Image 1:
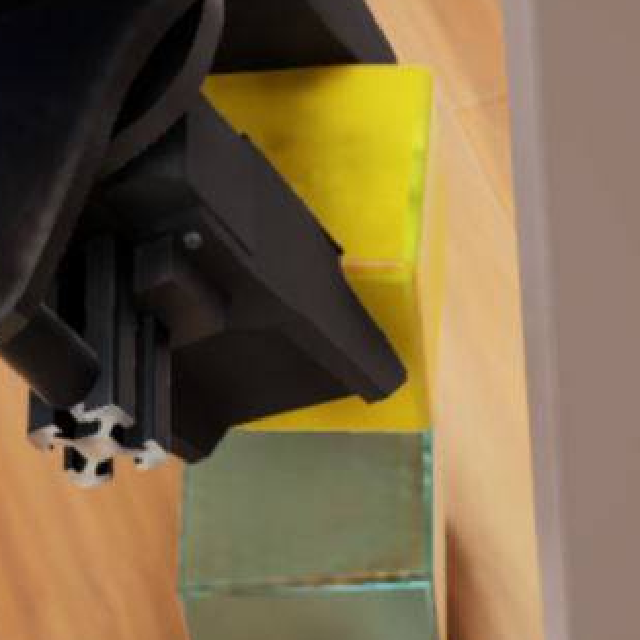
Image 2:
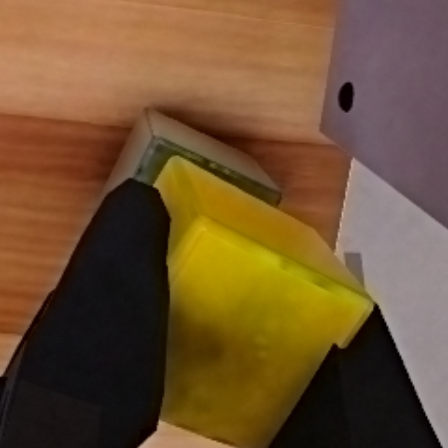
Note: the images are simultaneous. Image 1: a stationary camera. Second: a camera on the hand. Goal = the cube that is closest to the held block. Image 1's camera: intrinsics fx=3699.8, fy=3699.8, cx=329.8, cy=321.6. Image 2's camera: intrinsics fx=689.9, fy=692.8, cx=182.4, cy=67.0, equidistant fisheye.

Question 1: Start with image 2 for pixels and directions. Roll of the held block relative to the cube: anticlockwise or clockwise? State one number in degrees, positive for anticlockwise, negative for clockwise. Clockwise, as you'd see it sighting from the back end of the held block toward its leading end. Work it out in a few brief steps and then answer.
Across its leading end, its midline runs from (158, 329) to (247, 191)
Matched to the cube, that would run from (163, 331) to (241, 188)
So it's rolled about 4° clockwise
Final answer: -4

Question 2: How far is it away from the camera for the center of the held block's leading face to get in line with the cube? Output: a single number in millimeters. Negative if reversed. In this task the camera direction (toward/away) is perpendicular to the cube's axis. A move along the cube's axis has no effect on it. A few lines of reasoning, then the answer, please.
Image 2: leading end at (201, 263), cube at (189, 229)
Image 1: leading end at (310, 329), cube at (305, 476)
Let g be the gap along the axis, d the offset away from image 2's camera, and s the offset to the right in image 2
s ≈ -0.2 mm
In image 2 it looks 6.0 mm out along the axis: 0.4 g + 0.92 d = 6.0
In image 1 it looks 16.0 mm out along the axis: 0.58 g - 0.51 d - 0.64 s = 16.0
Solving: g = 23.9 mm, d = -3.9 mm
Final answer: 3.9

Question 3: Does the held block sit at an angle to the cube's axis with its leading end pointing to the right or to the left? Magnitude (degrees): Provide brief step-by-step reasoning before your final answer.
Leading end at (201, 263)
20 mm back along its center line: (223, 321)
If it were straight, that would be at (223, 321)
The difference has a component of 0.3 px to the right
At about 7.09 px/mm, that's 0.3 / 7.09 = 0.0 mm
Its back end leans asin(0.0 / 20) = 0° that way
Final answer: 0 deg

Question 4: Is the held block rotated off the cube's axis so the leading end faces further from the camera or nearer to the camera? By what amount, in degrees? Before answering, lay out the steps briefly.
If it were straight, the held block would be seen about 26° from end-on
It's seen about 27° from end-on
Its back end leans 27 - 26 = 1° further from the camera, so its leading end points nearer to the camera
Final answer: 1 deg nearer
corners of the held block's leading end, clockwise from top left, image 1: (193, 225), (448, 228), (433, 438), (166, 434)
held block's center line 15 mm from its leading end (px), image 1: (297, 245)
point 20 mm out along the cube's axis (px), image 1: (289, 373)
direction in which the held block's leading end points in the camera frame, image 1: [0.08, 0.60, 0.79]
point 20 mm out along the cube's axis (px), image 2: (205, 271)
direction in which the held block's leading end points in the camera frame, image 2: [-0.13, -0.15, 0.98]
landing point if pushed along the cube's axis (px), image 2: (182, 213)
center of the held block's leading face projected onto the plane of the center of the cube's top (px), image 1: (328, 455)

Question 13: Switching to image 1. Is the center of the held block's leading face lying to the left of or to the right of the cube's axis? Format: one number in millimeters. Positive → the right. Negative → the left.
2.9

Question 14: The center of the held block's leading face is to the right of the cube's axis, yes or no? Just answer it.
yes
